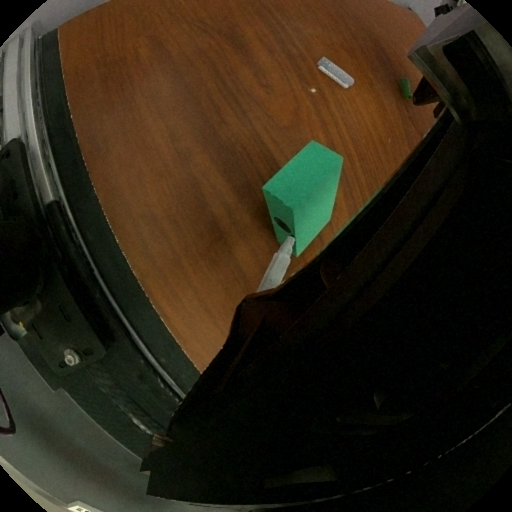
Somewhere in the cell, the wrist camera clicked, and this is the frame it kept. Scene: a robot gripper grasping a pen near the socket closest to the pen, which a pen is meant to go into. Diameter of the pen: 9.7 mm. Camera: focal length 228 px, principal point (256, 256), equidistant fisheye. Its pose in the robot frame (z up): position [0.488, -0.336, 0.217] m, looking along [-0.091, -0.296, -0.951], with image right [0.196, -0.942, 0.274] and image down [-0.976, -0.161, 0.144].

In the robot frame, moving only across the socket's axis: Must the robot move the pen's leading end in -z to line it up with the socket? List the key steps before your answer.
Move right ≈ -8.9 mm, along [-0.52, -0.79, 0.32]
Move away from the camera ≈ 8.4 mm, along [-0.18, -0.27, -0.95]
z: -8.9 × 0.32 + 8.4 × -0.95 = -10.8 mm
Final answer: Yes
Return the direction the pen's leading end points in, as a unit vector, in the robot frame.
[0.89, -0.35, -0.28]
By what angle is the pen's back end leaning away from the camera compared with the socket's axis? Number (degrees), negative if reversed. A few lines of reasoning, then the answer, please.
If it were straight, the pen would be seen about 75° from end-on
It's seen about 64° from end-on
Its back end leans 75 - 64 = 11° towards the camera, so its leading end points away from the camera
Final answer: -11
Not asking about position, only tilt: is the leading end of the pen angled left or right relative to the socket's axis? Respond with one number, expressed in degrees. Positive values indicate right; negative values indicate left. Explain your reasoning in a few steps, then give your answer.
Leading end at (292, 235)
30 mm back along its center line: (271, 280)
If it were straight, that would be at (258, 272)
The difference has a component of 14.5 px right
At about 1.77 px/mm, that's 14.5 / 1.77 = 8.2 mm
Its back end leans asin(8.2 / 30) = 16° that way, so its leading end points left
Final answer: -16
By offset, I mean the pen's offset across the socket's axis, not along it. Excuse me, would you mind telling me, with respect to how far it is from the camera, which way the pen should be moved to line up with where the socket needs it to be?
Farther from the camera
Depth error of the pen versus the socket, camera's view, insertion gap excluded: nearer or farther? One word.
nearer
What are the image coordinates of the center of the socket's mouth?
(282, 224)
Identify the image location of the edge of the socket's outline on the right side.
(289, 231)
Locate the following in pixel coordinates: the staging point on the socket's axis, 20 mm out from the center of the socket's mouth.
(260, 247)
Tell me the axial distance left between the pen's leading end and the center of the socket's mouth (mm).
2.4 mm
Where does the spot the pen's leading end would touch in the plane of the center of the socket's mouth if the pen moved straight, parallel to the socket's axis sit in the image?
(295, 232)
